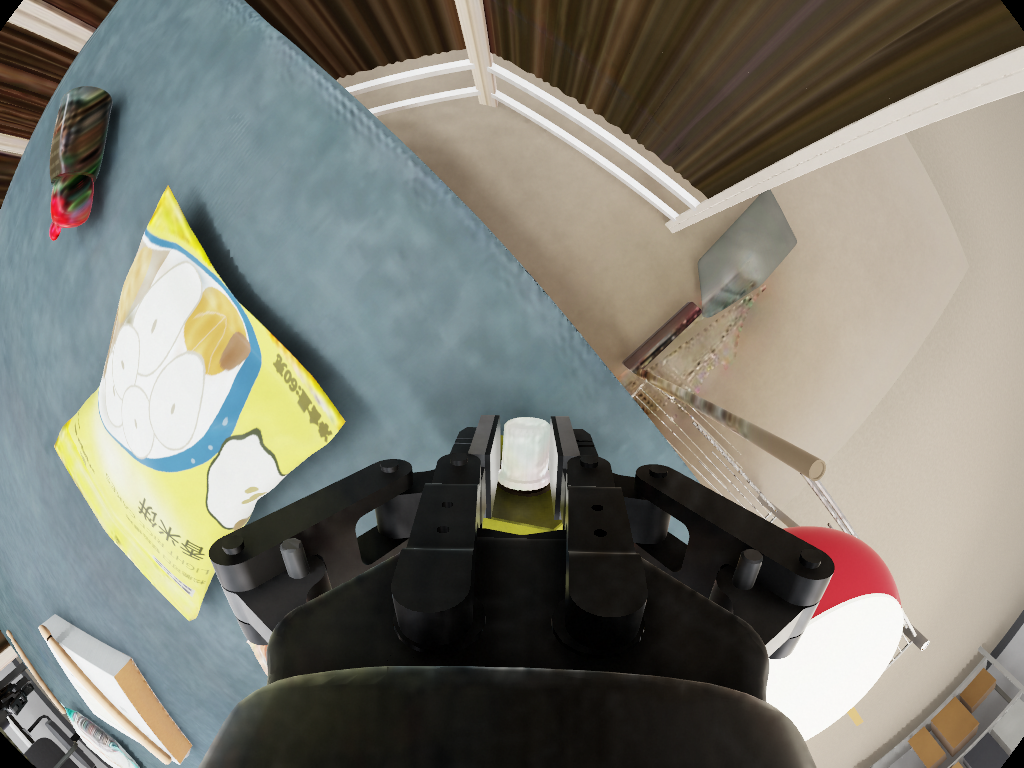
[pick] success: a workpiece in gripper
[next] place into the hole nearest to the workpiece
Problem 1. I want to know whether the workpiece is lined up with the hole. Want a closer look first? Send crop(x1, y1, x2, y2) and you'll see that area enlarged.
crop(410, 410, 580, 580)
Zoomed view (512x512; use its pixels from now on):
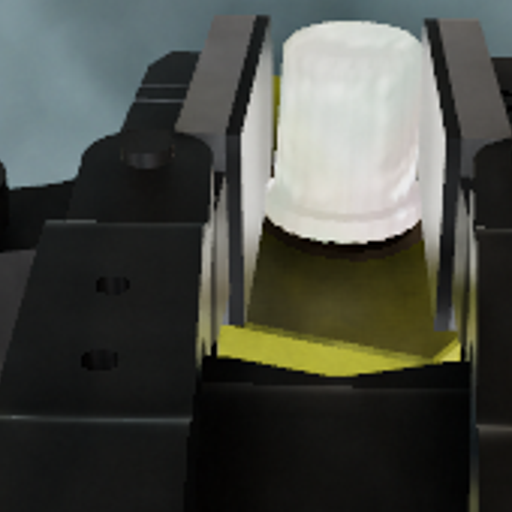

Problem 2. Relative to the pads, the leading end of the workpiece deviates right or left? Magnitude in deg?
0°

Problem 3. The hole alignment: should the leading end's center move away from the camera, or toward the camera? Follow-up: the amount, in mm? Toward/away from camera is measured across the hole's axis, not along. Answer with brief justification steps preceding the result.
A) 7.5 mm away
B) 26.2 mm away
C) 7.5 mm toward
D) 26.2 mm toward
Leading end at [343, 212], hole at [340, 199]
Gap along the axis ≈ 3.9 mm
Pushed straight in, it lands at [339, 236]
Its miss has a component of 36.9 px toward the camera
Scale that way ≈ 4.89 px/mm
Offset = 36.9 / 4.89 = 7.5 mm
Answer: A

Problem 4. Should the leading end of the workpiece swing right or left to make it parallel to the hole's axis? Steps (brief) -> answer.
Leading end at [343, 212]
20 mm back along its center line: [347, 58]
If it were straight, that would be at [363, 77]
The difference has a component of 19.2 px left
At about 8.57 px/mm, that's 19.2 / 8.57 = 2.2 mm
Its rear end leans asin(2.2 / 20) = 6° that way, so its leading end points right
Answer: left

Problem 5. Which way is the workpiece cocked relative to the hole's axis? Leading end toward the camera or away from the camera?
toward

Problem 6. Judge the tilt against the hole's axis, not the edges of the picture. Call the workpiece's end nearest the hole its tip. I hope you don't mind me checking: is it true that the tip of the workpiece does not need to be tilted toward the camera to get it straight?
Yes
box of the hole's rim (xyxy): [257, 151, 422, 252]
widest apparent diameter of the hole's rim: 165 px
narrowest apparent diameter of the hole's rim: 99 px
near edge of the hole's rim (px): [332, 252]
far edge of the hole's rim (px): [347, 151]
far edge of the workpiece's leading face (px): [350, 181]
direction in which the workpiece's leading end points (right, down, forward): [-0.02, 0.98, 0.19]
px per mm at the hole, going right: 7.7
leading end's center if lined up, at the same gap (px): [343, 175]
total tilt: 16°
